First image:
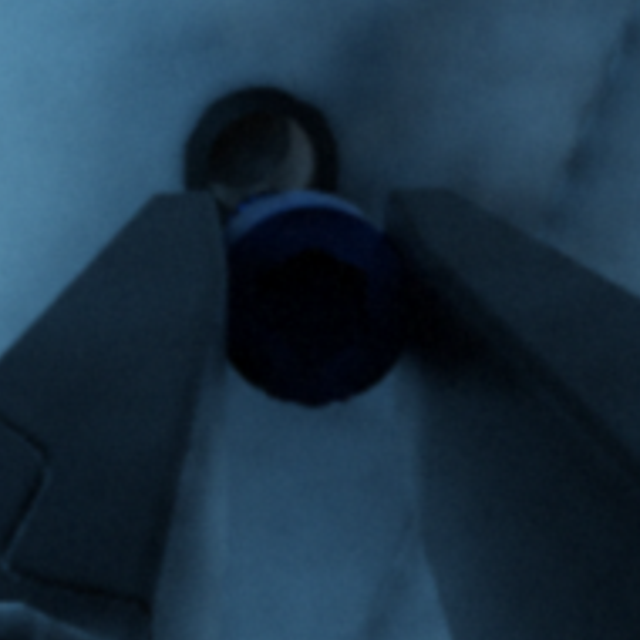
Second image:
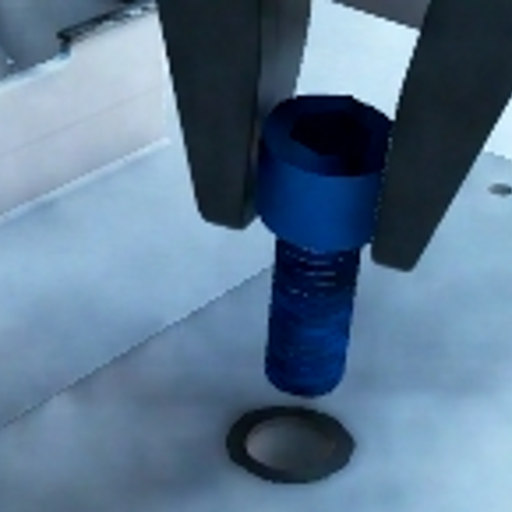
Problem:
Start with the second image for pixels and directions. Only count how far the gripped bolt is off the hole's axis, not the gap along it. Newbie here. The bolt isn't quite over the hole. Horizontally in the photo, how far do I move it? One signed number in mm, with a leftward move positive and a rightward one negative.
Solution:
+1 mm

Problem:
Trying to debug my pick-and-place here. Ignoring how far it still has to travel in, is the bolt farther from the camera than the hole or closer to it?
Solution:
Farther

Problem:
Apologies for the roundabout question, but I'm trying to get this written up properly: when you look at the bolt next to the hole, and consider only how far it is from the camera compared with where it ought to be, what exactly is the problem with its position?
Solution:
It's too far from the camera

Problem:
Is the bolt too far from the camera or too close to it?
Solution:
Too far from the camera, by 4 mm.

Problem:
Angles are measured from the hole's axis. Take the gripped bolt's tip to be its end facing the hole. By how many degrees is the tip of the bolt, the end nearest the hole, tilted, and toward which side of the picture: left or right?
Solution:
4° to the left

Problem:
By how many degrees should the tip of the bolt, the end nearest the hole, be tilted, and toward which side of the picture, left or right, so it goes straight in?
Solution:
4° to the right

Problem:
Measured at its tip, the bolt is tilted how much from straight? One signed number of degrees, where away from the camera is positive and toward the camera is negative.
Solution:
+9°

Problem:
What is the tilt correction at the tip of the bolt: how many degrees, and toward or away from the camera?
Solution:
9° toward the camera

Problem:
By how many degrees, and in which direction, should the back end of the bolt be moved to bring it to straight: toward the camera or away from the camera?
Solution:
9°, away from the camera
